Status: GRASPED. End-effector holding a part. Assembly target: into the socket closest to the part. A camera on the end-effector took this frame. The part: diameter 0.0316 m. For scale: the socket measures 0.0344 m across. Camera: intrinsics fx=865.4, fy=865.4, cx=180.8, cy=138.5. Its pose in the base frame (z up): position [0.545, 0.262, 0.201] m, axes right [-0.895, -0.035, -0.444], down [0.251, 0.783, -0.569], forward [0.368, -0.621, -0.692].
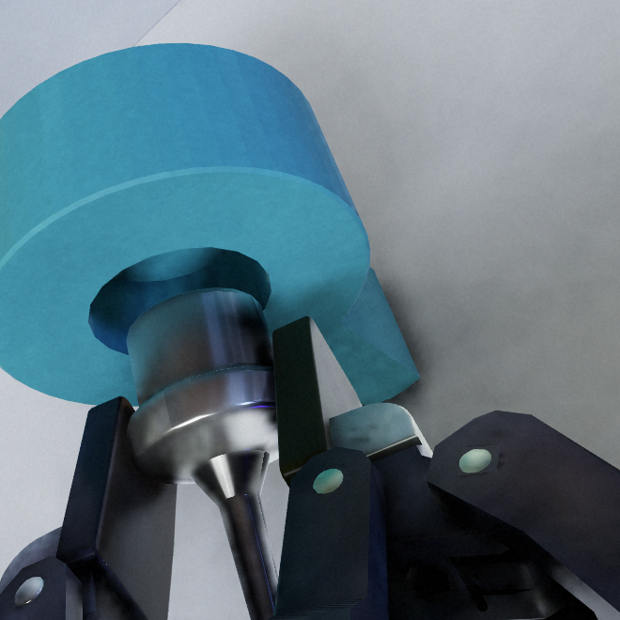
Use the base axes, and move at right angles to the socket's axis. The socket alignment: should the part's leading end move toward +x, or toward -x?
+x
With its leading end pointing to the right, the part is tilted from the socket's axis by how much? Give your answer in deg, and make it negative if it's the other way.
-1
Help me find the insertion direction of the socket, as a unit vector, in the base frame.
[0.25, -0.97, 0.00]
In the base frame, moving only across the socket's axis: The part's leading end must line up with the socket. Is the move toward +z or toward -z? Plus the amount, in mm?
+z, 2.9 mm
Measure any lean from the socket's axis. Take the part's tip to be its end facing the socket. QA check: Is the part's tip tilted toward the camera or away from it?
The tip is tilted 6° toward the camera.
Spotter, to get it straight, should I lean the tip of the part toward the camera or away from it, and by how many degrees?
Away from the camera, 6°
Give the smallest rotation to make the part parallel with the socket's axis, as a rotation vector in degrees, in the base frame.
[5, 1, 1]
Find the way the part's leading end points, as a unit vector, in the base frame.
[0.23, -0.97, 0.10]
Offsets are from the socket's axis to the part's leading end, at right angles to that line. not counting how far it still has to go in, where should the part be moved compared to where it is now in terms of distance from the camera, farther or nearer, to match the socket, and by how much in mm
nearer, 2.5 mm
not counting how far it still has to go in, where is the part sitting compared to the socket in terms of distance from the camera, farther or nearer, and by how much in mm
farther, 2.5 mm
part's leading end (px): (193, 321)
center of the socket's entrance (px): (181, 306)
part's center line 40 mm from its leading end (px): (250, 545)
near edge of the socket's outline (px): (167, 251)
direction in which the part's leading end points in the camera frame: [-0.22, -0.75, 0.62]
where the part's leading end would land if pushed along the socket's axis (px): (190, 311)
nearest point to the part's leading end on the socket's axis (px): (183, 316)
